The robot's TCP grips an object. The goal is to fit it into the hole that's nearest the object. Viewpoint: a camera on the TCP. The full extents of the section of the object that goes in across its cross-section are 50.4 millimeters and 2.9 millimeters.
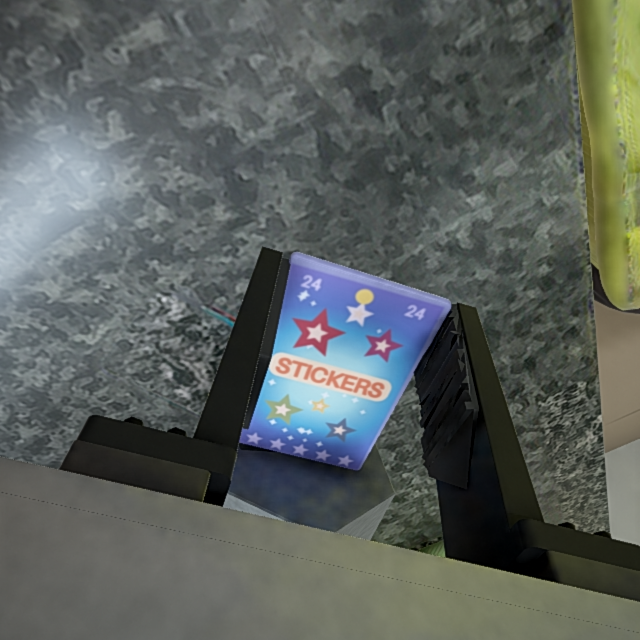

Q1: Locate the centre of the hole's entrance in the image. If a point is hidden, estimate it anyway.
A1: (302, 449)
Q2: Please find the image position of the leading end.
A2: (298, 455)
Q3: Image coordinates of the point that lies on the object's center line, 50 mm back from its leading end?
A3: (337, 362)
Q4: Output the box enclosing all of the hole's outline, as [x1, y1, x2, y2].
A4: [239, 443, 361, 456]
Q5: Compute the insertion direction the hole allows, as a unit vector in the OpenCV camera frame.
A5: [-0.29, 0.82, 0.50]
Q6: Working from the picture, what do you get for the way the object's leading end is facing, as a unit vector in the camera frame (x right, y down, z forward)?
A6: [-0.28, 0.77, 0.58]
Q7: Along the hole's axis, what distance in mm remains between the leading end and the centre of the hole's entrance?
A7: 1.6 mm
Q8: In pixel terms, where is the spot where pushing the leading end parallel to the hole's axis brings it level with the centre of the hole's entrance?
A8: (297, 458)
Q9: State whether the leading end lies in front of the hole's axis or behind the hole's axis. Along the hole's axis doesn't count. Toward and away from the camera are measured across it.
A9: in front
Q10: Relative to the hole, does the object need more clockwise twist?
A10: No.
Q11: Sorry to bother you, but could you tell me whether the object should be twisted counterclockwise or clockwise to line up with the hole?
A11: Counterclockwise
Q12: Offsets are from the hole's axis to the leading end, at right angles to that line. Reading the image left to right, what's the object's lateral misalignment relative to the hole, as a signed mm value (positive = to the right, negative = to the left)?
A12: -0.6 mm
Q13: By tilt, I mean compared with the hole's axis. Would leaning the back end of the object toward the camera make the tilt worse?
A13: Yes
